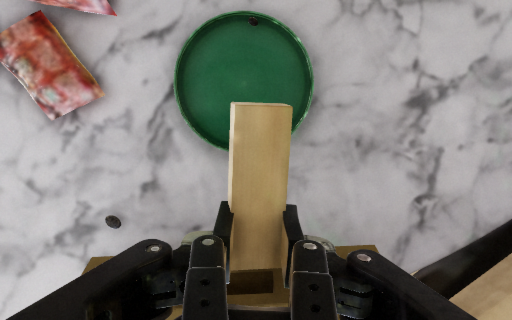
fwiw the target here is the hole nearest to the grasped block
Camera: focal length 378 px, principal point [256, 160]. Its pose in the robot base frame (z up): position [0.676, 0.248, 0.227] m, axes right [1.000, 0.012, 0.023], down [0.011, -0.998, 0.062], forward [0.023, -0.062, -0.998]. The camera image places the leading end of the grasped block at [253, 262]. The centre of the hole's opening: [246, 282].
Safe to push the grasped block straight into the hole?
Not yet. Tilt the grasped block's rear end 5 deg left and 9 deg towards the camera, pivoting on its leading end. Turn it 9 deg clockwise, as seen from its rear end. Move the grasped block 3.5 mm left and 2.4 mm towards the camera. Then push it straight in.
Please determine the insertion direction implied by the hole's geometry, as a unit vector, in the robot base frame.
[0.05, -0.95, -0.32]
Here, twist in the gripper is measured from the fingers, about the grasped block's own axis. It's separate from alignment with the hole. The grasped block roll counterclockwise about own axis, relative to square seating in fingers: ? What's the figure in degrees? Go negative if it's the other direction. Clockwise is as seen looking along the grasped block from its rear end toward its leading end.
11
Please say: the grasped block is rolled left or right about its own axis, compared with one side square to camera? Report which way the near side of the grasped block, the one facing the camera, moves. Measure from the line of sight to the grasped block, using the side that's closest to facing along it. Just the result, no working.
right
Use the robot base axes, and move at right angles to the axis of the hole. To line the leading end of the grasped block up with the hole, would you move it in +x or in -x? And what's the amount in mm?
-x, 3.4 mm
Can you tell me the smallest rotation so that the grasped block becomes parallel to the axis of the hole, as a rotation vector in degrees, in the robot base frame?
[9, -1, 5]
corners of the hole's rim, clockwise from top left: [220, 273], [272, 271], [275, 292], [218, 295]
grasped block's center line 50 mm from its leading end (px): [258, 161]
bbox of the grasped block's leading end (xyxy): [225, 254, 282, 271]
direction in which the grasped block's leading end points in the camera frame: [-0.05, 0.97, 0.22]
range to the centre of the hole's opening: 19.3 cm
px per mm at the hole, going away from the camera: 1.4
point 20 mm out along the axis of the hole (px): [245, 248]
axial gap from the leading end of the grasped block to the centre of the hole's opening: 10.1 mm
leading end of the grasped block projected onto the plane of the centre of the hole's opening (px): [253, 279]
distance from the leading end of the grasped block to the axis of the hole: 4.2 mm
